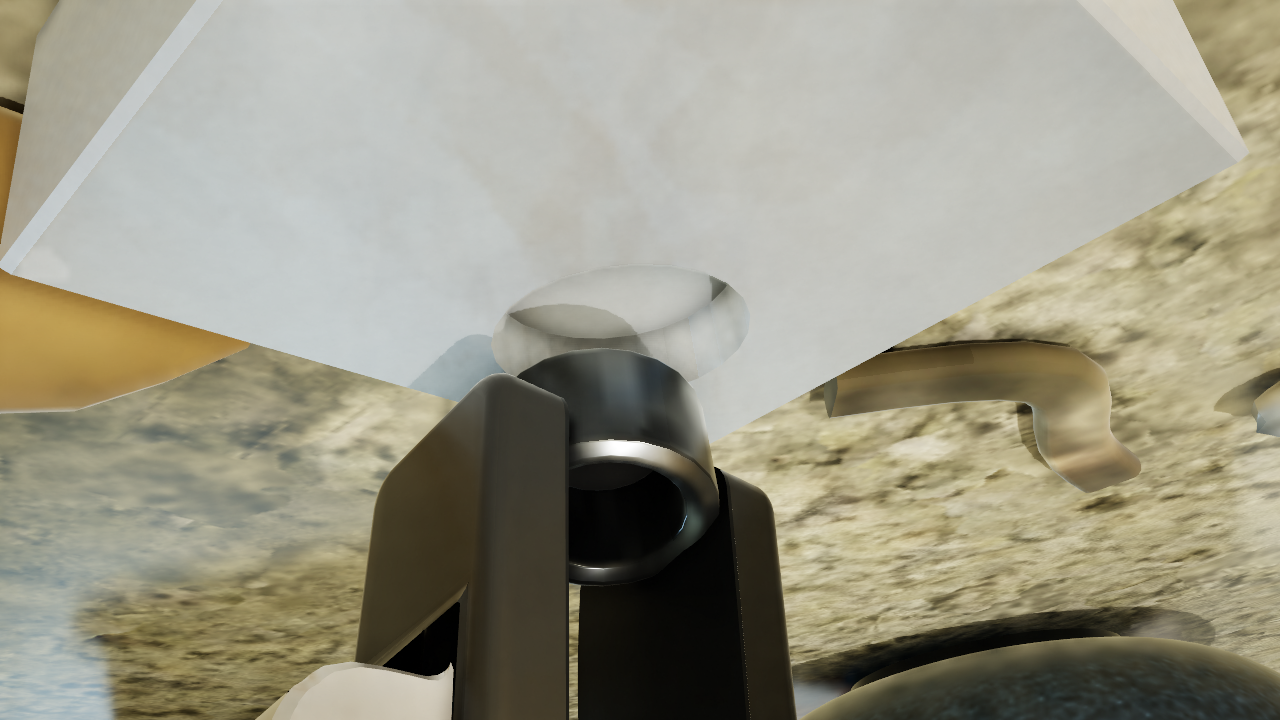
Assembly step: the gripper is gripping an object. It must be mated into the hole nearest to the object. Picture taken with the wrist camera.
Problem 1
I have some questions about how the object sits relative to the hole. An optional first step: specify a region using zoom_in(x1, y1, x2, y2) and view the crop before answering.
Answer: zoom_in(350, 140, 840, 630)
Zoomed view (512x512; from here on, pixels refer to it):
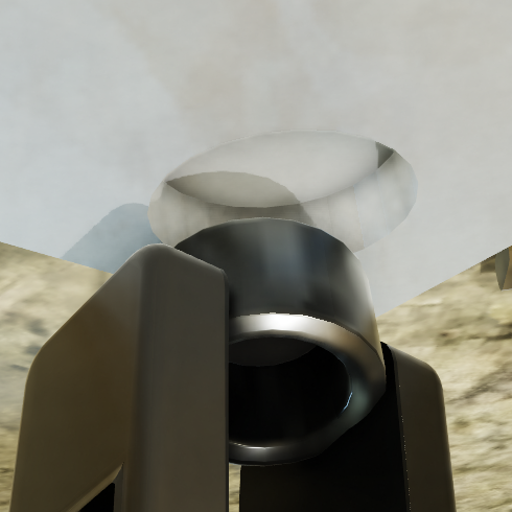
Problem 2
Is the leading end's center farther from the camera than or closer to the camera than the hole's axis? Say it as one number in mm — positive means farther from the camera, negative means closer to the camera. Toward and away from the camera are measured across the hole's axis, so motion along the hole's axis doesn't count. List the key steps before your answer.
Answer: Leading end at (258, 296), hole at (284, 206)
Gap along the axis ≈ 5.5 mm
Pushed straight in, it lands at (251, 243)
Its miss has a component of 31.6 px farther from the camera
Scale that way ≈ 5.46 px/mm
Offset = 31.6 / 5.46 = 5.8 mm
=> +5.8
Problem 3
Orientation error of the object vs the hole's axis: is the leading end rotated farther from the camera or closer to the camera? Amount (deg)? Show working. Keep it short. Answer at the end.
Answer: If it were straight, the object would be seen about 64° from end-on
It's seen about 46° from end-on
Its back end leans 64 - 46 = 18° closer to the camera, so its leading end points farther from the camera
=> 18° farther
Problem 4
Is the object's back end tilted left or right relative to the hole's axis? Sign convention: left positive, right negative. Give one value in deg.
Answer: +1
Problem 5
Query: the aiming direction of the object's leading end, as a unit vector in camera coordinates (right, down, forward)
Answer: [-0.10, -0.68, 0.73]
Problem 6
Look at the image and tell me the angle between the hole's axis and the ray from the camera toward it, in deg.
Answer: 60
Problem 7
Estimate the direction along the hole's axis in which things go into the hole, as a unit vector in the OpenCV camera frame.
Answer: [-0.13, -0.87, 0.48]
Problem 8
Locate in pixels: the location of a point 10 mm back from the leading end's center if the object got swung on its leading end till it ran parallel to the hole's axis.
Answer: (271, 400)
